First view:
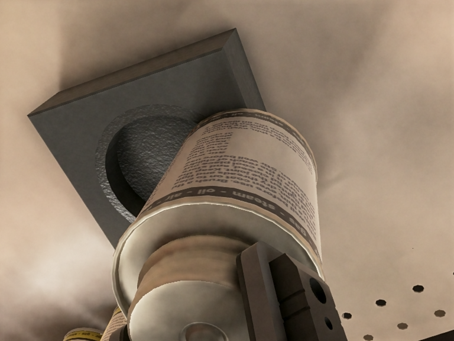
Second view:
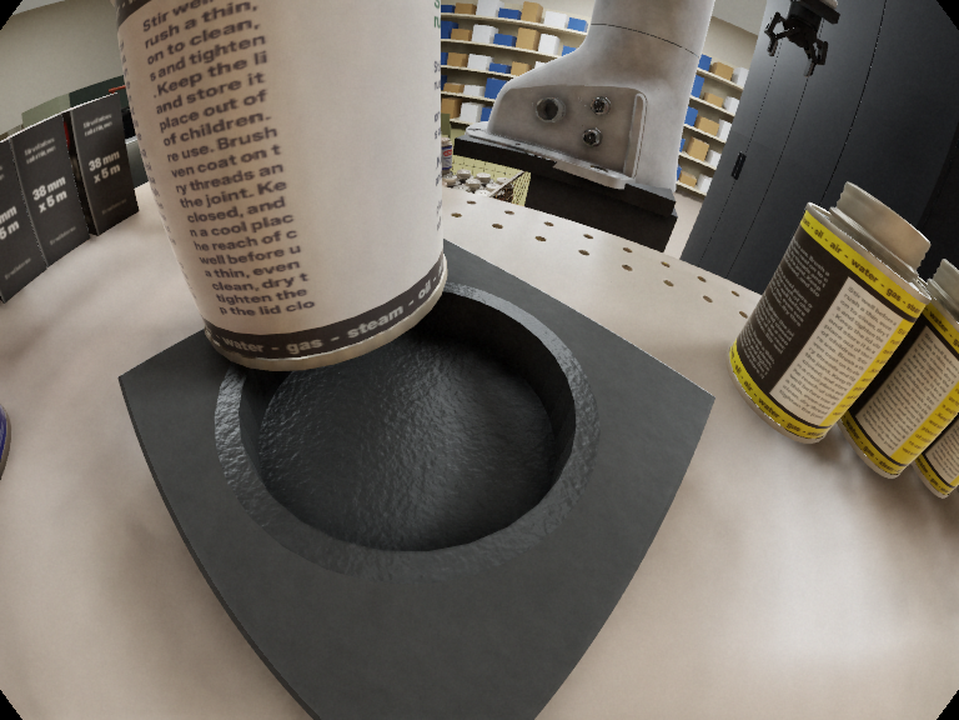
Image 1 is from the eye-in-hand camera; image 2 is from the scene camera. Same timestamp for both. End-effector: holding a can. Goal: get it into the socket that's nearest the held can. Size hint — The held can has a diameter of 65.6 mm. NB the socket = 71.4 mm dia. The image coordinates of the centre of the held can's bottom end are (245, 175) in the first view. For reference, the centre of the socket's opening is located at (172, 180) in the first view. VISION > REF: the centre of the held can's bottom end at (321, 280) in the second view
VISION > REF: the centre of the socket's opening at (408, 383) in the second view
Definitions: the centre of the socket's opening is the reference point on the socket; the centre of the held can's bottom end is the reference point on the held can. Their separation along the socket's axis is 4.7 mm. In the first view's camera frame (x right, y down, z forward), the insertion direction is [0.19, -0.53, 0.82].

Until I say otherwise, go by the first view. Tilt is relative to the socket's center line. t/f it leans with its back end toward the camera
true

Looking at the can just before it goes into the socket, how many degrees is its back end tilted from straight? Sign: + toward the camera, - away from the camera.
+7°

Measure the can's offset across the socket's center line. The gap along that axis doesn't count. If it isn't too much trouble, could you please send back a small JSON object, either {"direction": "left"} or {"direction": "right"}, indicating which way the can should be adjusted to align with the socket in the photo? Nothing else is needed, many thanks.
{"direction": "left"}

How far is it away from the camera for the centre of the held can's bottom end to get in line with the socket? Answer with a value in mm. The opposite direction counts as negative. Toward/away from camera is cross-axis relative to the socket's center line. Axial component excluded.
22.6

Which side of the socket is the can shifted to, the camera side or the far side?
The camera side, 22.6 mm.
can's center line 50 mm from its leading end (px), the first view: (229, 237)
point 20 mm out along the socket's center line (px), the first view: (159, 204)
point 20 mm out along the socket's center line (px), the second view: (411, 305)
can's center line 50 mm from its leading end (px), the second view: (286, 84)
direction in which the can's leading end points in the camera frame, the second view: [-0.03, 0.71, 0.70]
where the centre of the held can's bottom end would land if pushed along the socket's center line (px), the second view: (323, 295)
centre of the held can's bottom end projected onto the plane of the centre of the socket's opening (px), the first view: (246, 170)
